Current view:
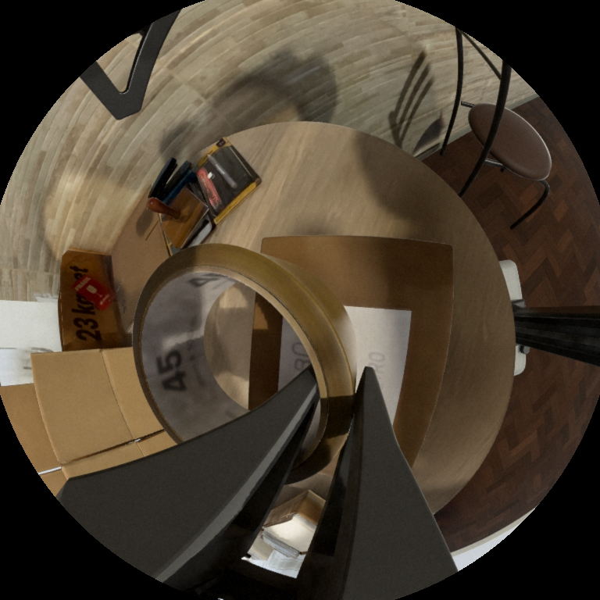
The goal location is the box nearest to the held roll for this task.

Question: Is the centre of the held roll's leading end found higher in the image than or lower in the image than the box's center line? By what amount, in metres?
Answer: 0.014 m higher

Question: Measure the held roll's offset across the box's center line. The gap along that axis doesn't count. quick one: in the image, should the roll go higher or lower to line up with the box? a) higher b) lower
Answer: b

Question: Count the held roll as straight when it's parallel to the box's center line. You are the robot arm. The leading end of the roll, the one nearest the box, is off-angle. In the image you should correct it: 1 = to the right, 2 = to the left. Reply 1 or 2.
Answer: 1

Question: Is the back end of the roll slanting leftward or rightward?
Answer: It slants rightward.

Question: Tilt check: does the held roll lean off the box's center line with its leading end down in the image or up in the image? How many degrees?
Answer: 6 deg up

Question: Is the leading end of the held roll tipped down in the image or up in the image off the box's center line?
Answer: up

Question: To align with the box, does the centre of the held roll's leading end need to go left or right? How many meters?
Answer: 0.036 m right

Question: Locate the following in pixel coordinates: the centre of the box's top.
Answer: (338, 377)

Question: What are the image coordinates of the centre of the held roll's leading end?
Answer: (262, 353)

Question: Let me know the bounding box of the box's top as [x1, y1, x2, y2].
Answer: [247, 237, 453, 490]

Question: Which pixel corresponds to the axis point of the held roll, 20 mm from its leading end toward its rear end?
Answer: (242, 366)

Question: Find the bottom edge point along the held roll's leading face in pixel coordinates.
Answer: (268, 428)

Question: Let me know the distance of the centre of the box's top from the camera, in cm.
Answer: 11.6 cm

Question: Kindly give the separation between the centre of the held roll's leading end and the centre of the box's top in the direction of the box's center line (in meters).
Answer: 0.016

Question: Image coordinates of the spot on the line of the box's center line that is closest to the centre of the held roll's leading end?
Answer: (331, 387)

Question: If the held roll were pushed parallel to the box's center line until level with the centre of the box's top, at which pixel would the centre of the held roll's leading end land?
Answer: (276, 348)
